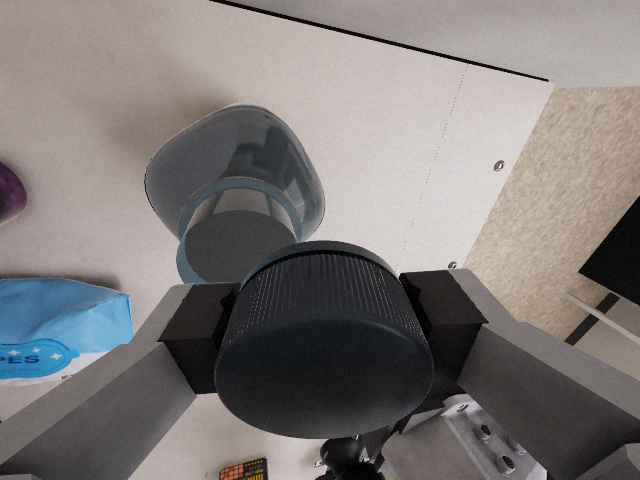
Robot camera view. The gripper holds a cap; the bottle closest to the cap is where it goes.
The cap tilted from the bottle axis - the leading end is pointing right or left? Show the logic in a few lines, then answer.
Leading end at [321, 310]
10 mm back along its center line: [323, 347]
If it were straight, that would be at [333, 346]
The difference has a component of 10.4 px left
At about 4.84 px/mm, that's 10.4 / 4.84 = 2.1 mm
Its tail end leans asin(2.1 / 10) = 12° that way, so its leading end points right
Answer: right

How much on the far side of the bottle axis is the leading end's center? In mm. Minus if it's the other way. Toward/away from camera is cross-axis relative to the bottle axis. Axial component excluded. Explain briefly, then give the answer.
Leading end at [321, 310], bottle at [243, 264]
Gap along the axis ≈ 17.5 mm
Pushed straight on, it lands at [307, 266]
Its miss has a component of 13.0 px away from the camera
Scale that way ≈ 2.79 px/mm
Offset = 13.0 / 2.79 = 4.7 mm
Answer: 4.7

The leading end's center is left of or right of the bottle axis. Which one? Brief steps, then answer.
Leading end at [321, 310], bottle at [243, 264]
Gap along the axis ≈ 17.5 mm
Pushed straight on, it lands at [307, 266]
Its miss has a component of 62.7 px right
Scale that way ≈ 3.53 px/mm
Offset = 62.7 / 3.53 = 17.8 mm
Answer: right

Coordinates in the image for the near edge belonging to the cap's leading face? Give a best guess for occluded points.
[318, 240]

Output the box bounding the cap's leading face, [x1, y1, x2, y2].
[238, 240, 402, 359]

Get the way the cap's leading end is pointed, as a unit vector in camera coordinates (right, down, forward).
[-0.03, -0.51, 0.86]
